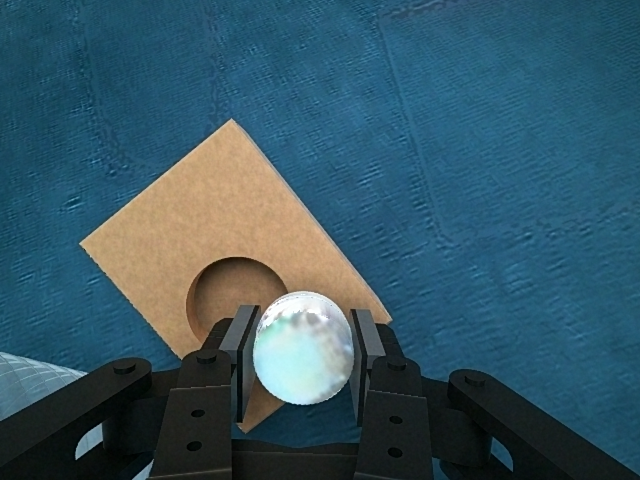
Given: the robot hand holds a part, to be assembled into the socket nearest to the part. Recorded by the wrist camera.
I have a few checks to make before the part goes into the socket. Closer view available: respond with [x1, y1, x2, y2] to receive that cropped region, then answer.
[90, 120, 450, 480]
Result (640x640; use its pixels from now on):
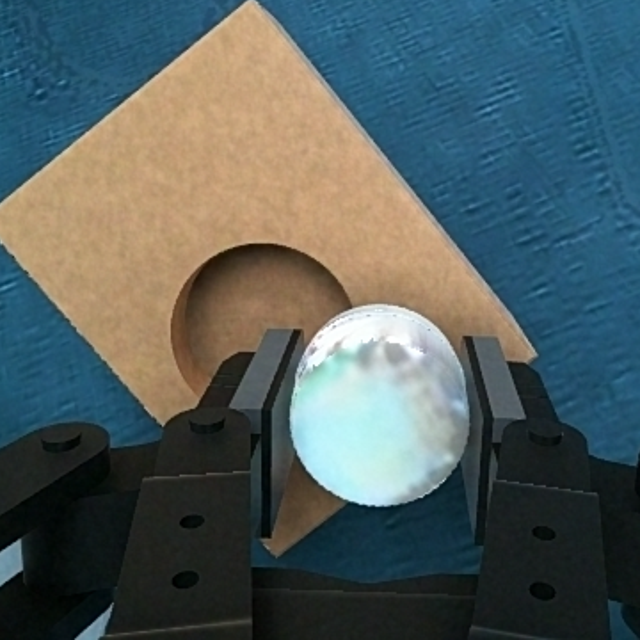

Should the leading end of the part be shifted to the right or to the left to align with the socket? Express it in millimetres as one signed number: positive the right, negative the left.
-25

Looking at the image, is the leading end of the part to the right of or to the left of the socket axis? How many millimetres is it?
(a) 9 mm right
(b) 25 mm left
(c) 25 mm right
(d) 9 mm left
c

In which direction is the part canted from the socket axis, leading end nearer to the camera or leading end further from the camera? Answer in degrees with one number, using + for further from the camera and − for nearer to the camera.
-3

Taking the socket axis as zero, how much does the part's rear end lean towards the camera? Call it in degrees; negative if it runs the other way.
-3

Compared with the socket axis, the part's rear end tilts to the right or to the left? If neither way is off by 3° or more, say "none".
none
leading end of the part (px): (380, 381)
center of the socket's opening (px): (264, 335)
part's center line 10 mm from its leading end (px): (379, 402)
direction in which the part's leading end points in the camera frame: [-0.02, -0.16, 0.99]
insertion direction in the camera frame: [-0.02, -0.11, 0.99]
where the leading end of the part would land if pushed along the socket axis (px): (381, 367)
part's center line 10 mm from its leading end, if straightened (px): (379, 399)
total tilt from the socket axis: 3°
